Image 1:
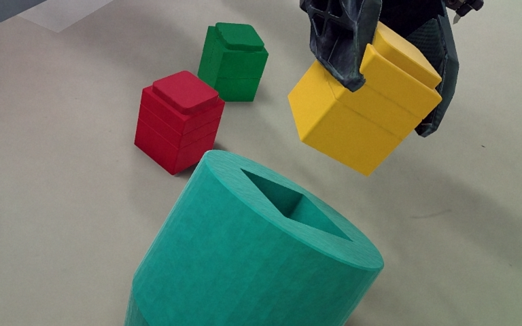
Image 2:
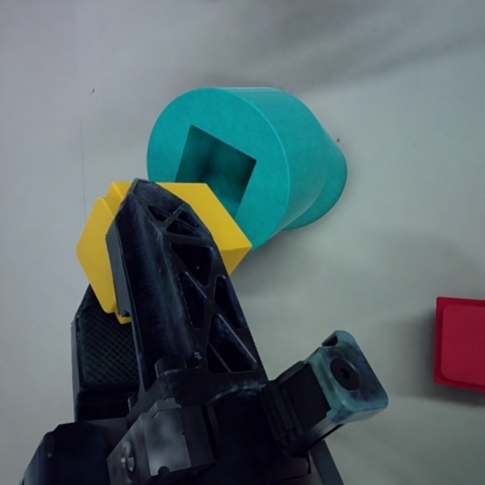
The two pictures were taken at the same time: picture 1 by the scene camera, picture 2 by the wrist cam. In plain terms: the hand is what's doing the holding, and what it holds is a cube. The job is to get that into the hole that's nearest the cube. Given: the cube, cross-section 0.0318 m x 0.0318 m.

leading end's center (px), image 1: (326, 135)
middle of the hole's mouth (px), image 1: (295, 204)
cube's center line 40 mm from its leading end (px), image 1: (398, 52)
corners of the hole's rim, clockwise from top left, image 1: (238, 167), (304, 194), (354, 242), (284, 216)
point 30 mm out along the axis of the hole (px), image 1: (342, 130)
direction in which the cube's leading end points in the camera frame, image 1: [-0.56, 0.69, 0.45]
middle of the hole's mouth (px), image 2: (211, 177)
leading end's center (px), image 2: (207, 242)
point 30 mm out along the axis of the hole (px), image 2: (166, 193)
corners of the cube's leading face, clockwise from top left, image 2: (205, 182), (252, 245), (209, 300), (170, 239)
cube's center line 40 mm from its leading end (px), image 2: (111, 254)
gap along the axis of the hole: 24.3 mm
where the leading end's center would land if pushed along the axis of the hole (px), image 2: (238, 224)
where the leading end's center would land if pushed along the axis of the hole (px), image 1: (293, 188)

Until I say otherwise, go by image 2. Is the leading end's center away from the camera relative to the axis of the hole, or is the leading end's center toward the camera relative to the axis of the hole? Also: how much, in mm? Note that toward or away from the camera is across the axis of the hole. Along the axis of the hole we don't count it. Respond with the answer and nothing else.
toward, 2.6 mm

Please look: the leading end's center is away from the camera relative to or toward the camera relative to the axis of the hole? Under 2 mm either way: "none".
toward

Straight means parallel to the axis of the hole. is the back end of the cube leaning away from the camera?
yes

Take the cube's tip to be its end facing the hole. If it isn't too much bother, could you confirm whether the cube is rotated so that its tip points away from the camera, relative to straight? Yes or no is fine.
No

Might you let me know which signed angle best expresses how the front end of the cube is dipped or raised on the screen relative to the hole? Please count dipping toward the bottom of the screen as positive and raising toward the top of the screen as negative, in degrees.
+16°

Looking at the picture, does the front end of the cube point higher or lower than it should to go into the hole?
lower

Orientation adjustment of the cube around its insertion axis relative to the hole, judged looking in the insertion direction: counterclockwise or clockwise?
counterclockwise

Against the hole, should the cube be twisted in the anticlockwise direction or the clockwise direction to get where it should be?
anticlockwise
